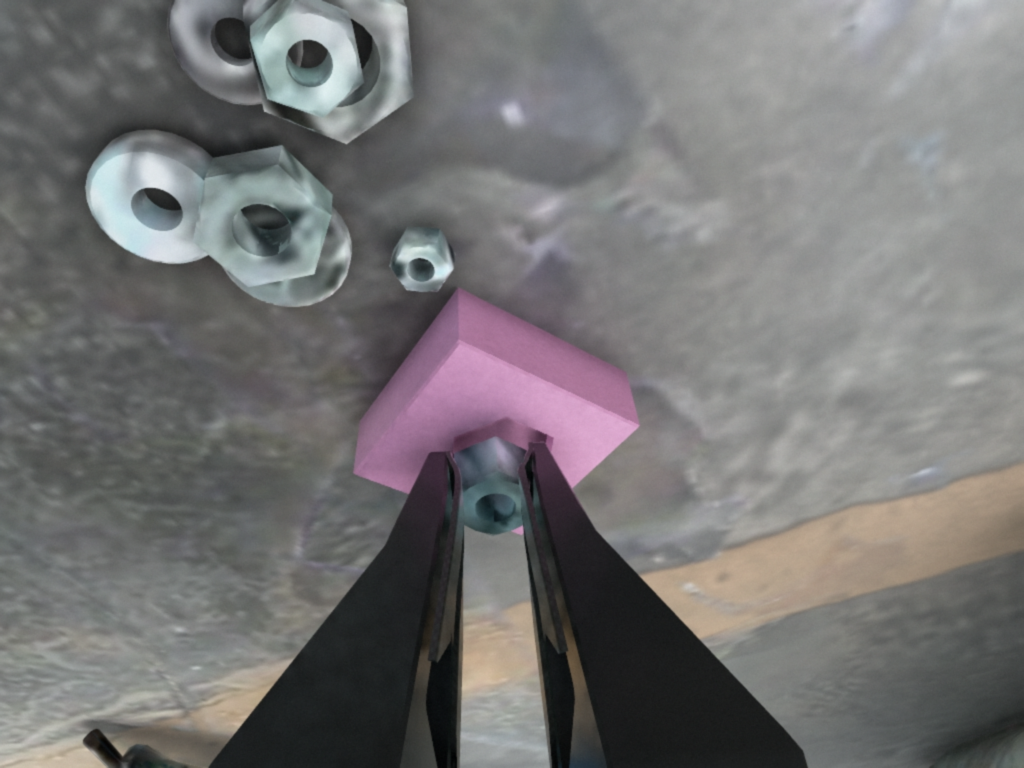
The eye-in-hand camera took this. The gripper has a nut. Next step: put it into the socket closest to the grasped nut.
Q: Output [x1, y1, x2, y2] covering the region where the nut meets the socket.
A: [360, 330, 600, 570]
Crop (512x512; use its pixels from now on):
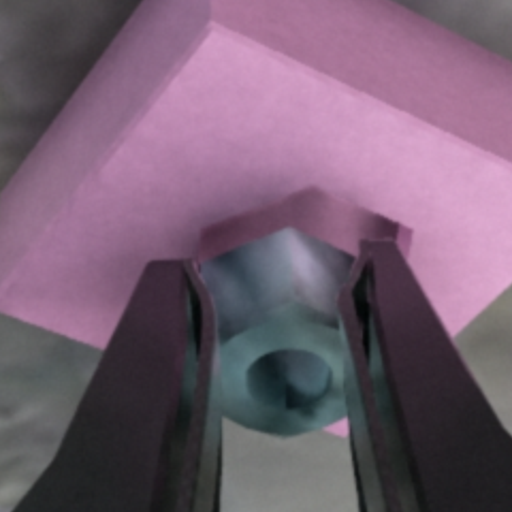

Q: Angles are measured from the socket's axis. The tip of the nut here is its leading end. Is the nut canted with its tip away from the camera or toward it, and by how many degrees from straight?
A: Tip away from the camera, 4°

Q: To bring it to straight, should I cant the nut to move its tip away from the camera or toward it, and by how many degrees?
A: Tip toward the camera, 4°

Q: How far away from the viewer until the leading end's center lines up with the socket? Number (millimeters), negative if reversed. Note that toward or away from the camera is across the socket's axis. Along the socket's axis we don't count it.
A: 0

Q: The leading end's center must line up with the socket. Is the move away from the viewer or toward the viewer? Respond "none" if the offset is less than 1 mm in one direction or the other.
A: none

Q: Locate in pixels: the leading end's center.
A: x=284, y=292

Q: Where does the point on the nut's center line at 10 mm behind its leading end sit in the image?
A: x=288, y=371

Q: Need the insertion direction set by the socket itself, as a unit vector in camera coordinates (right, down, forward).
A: [-0.06, -0.68, 0.73]

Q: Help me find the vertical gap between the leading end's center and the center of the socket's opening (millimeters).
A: 3 mm

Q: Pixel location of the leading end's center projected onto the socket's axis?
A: x=303, y=292

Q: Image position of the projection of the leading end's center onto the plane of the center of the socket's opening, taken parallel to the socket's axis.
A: x=282, y=272
